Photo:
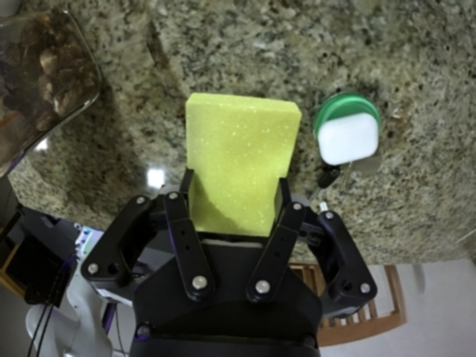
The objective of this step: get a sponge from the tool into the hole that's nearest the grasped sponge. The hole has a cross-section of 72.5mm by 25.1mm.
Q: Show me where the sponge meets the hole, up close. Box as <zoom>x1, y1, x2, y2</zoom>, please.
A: <zoom>120, 40, 380, 300</zoom>
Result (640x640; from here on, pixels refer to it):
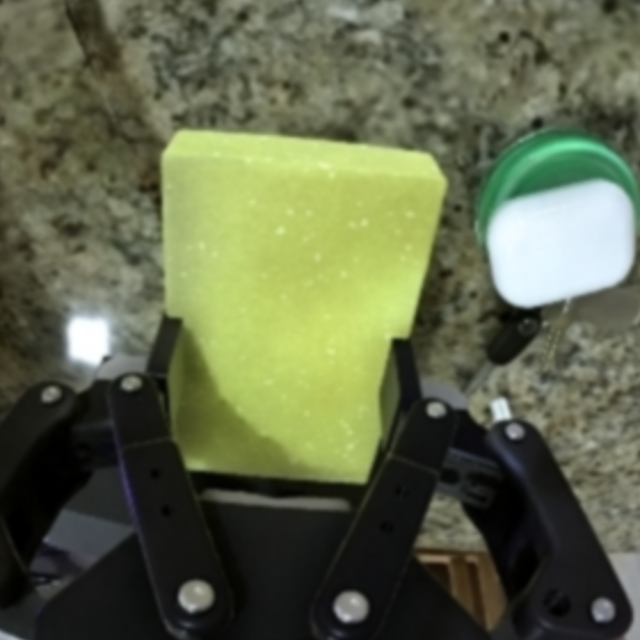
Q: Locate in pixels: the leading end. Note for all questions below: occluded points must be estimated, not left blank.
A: (273, 457)
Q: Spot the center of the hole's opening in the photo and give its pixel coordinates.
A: (222, 500)
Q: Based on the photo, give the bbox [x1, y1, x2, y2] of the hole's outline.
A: [129, 458, 307, 541]
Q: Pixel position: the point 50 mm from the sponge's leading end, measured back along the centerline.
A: (284, 352)
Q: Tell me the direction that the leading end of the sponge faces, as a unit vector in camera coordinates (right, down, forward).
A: [-0.09, 0.78, 0.62]
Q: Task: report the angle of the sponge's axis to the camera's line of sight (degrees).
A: 40°
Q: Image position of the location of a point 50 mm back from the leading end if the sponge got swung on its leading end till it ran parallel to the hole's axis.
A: (311, 355)
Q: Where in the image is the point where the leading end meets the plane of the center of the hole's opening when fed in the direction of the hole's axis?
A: (252, 513)
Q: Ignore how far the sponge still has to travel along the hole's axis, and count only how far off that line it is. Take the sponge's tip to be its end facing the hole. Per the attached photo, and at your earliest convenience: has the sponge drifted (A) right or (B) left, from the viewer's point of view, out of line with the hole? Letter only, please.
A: A
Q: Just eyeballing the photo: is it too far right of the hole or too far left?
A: It's too far right.
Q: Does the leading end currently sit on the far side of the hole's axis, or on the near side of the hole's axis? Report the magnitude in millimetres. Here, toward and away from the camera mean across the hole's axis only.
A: near side, 1.2 mm
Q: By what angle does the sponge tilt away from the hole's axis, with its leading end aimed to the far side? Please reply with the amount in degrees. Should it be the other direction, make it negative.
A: 2
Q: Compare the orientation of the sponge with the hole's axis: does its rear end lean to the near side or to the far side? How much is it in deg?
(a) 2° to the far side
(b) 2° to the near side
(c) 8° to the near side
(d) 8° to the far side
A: b
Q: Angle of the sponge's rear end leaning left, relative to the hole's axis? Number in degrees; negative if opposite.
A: 9
